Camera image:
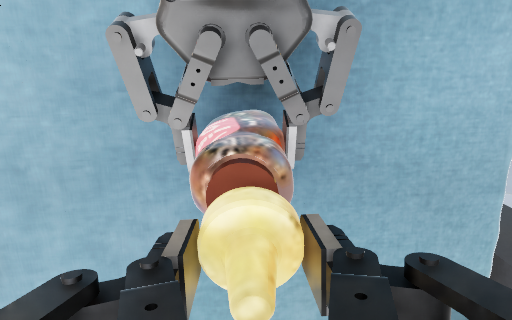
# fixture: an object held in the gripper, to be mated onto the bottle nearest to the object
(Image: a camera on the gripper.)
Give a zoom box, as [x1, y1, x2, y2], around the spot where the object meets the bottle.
[100, 70, 350, 320]
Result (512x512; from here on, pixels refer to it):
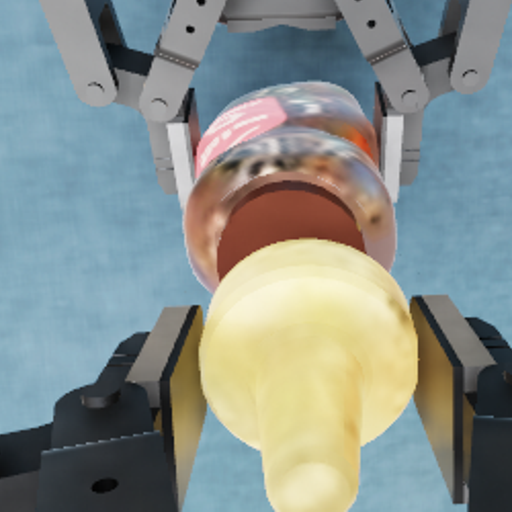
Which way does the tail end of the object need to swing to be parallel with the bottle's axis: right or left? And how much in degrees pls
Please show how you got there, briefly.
Leading end at (308, 332)
30 mm back along its center line: (311, 421)
If it were straight, that would be at (314, 417)
The difference has a component of 3.1 px left
At about 6.07 px/mm, that's 3.1 / 6.07 = 0.5 mm
Its tail end leans asin(0.5 / 30) = 1° that way, so its leading end points right
Answer: right, 1°
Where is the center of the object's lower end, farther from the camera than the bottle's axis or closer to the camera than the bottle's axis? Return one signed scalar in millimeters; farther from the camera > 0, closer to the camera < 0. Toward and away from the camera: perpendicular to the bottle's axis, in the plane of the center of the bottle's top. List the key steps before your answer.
Leading end at (308, 332), bottle at (291, 262)
Gap along the axis ≈ 30.7 mm
Pushed straight on, it lands at (303, 273)
Its miss has a component of 11.8 px farther from the camera
Scale that way ≈ 3.82 px/mm
Offset = 11.8 / 3.82 = 3.1 mm
Answer: 3.1
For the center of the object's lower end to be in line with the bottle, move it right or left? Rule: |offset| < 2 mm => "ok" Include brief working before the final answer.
Leading end at (308, 332), bottle at (291, 262)
Gap along the axis ≈ 30.7 mm
Pushed straight on, it lands at (303, 273)
Its miss has a component of 11.6 px right
Scale that way ≈ 4.11 px/mm
Offset = 11.6 / 4.11 = 2.8 mm
Answer: left
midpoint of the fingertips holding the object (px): (309, 358)
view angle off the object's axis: 29°
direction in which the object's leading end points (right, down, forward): [-0.03, -0.29, 0.96]
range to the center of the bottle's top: 17.9 cm
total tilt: 2°
